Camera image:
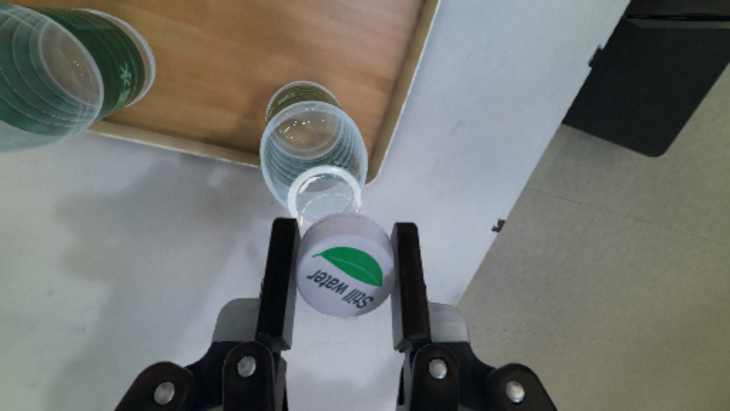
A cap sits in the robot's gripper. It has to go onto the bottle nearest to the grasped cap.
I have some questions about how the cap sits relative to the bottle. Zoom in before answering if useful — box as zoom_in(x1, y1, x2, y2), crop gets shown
zoom_in(240, 150, 400, 310)
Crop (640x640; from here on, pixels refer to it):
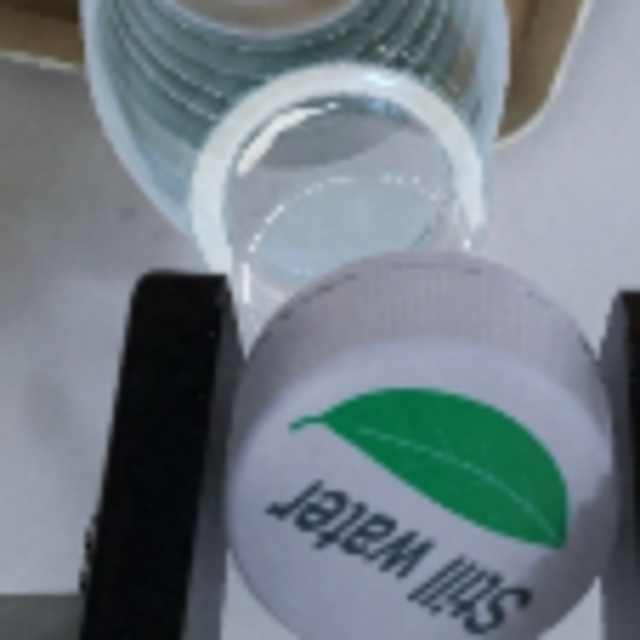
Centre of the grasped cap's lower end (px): (422, 415)
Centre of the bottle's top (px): (359, 279)
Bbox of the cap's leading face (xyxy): [236, 248, 604, 565]
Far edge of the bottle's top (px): (386, 378)
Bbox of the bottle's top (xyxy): [233, 166, 480, 383]
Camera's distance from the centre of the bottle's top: 14.0 cm
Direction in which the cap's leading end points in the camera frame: [-0.06, -0.40, 0.91]
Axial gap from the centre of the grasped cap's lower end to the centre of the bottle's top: 22.9 mm
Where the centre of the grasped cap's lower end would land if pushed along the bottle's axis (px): (385, 285)
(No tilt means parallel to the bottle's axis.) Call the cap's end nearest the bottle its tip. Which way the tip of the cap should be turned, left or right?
It should be turned to the left.
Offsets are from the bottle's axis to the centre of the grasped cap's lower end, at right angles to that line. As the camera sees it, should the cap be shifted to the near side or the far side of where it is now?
the near side
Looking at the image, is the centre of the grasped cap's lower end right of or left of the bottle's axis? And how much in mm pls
Right, 2.4 mm
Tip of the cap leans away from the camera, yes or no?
Yes
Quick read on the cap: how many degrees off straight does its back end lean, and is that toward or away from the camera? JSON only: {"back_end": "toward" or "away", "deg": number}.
{"back_end": "toward", "deg": 6}
